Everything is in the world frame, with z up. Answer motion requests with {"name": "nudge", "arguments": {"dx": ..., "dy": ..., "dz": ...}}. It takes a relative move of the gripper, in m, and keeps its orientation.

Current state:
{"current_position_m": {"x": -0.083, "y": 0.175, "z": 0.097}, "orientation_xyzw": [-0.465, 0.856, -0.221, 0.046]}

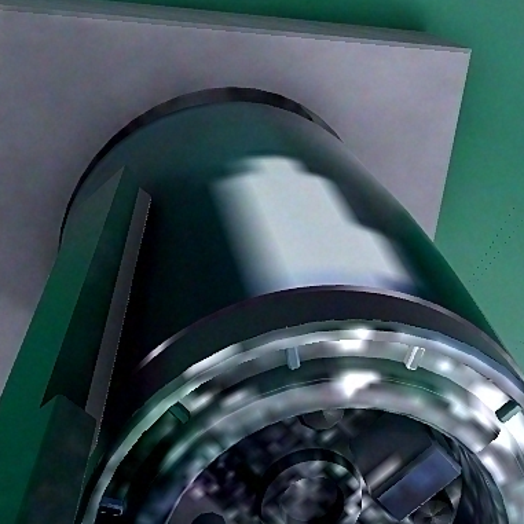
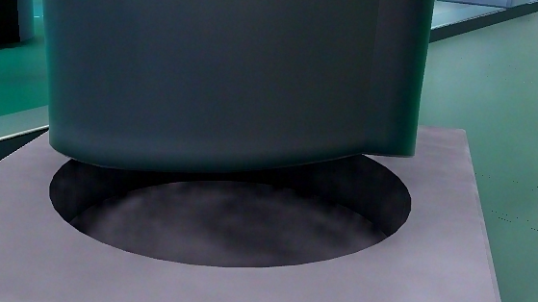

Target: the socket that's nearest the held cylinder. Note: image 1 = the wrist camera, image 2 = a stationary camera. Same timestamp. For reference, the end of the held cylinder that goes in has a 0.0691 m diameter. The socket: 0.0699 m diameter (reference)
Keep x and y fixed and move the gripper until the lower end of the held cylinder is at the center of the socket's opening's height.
{"name": "nudge", "arguments": {"dx": 0.000, "dy": 0.000, "dz": -0.007}}
